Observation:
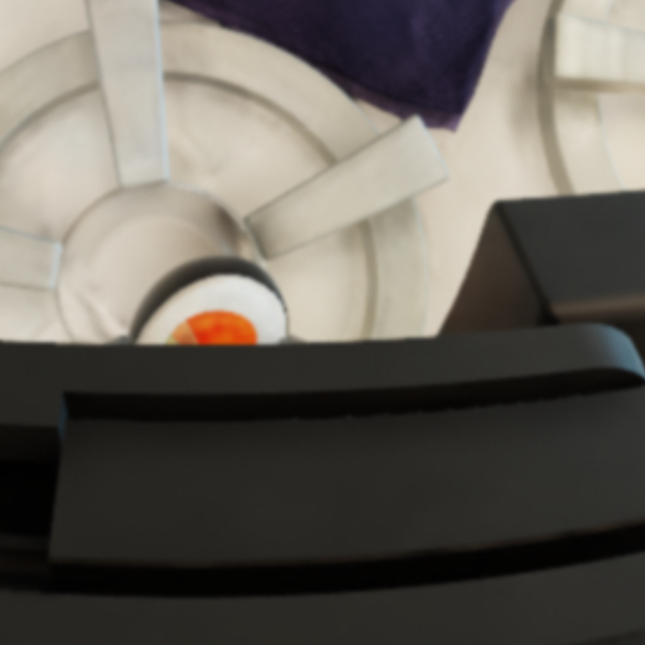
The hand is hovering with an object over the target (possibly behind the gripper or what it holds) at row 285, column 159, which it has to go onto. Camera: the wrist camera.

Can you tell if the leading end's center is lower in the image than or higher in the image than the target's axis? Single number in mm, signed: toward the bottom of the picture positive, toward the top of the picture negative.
9
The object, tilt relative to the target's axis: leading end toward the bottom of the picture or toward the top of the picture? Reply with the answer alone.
Up
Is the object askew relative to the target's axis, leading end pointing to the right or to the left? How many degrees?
Left, 3°
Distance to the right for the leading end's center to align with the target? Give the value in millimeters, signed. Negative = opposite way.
-9
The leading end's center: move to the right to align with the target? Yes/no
No
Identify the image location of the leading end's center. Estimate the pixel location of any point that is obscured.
[203, 333]
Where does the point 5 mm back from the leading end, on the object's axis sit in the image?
[205, 338]
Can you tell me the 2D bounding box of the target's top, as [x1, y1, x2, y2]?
[82, 210, 235, 361]
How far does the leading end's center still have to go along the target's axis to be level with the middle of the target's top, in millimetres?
Unclear from nearly end-on: probably 10 to 32 mm. A look from the side would help.
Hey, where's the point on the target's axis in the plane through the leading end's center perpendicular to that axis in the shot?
[156, 289]
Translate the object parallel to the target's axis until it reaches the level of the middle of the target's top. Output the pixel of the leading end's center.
[199, 323]
